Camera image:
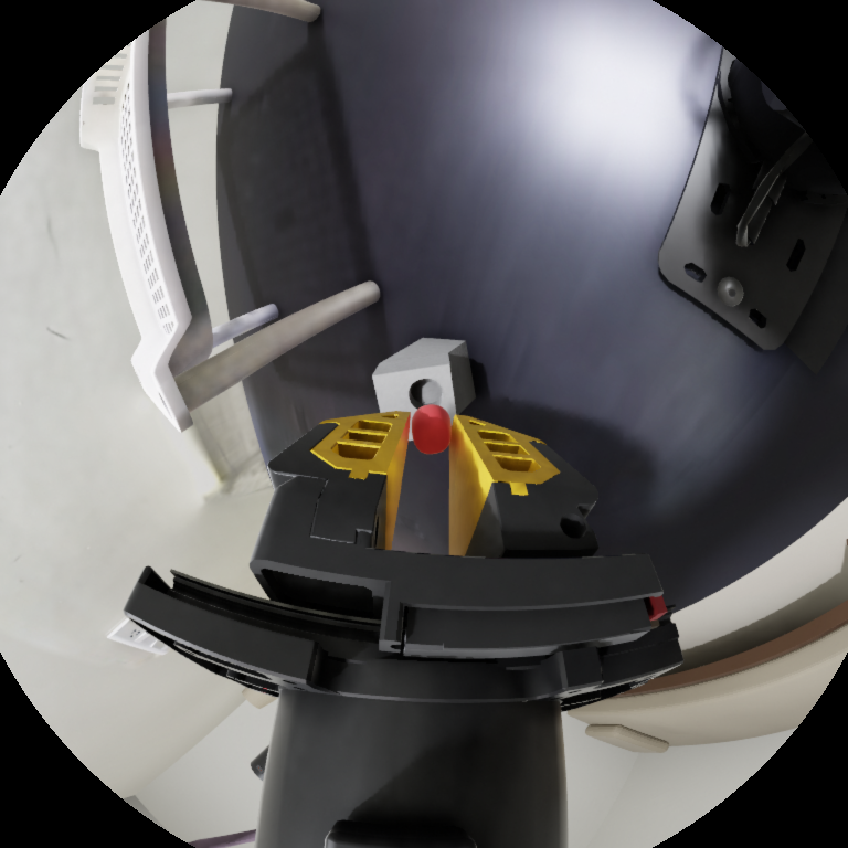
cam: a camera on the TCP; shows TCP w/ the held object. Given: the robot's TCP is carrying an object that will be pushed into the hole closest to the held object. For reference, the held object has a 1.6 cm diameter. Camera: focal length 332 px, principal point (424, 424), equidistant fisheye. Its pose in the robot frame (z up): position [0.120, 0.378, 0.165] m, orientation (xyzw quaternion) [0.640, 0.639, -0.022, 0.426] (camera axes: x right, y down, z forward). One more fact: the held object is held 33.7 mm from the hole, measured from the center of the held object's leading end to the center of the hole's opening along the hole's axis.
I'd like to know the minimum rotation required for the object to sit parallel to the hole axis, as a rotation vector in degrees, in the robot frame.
[1, 2, -1]
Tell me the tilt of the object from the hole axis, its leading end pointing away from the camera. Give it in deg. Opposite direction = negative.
2.0
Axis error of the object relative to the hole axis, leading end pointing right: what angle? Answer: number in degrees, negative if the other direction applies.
-1.0
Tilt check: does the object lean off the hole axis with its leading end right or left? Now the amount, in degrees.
left, 1.0 degrees
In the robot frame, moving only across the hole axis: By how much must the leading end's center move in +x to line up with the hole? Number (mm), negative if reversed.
0
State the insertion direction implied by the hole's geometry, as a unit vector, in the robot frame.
[0.12, -0.57, -0.81]
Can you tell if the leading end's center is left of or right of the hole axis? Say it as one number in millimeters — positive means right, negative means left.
3
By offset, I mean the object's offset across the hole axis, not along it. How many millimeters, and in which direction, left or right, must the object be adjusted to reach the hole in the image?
3 mm, left
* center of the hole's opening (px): (425, 395)
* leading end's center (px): (431, 422)
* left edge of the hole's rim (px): (408, 394)
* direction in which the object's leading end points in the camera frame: [0.01, -0.39, 0.92]
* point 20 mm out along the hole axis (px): (424, 410)
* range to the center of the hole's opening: 16.8 cm
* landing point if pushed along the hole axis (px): (431, 394)
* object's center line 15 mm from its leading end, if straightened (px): (430, 439)
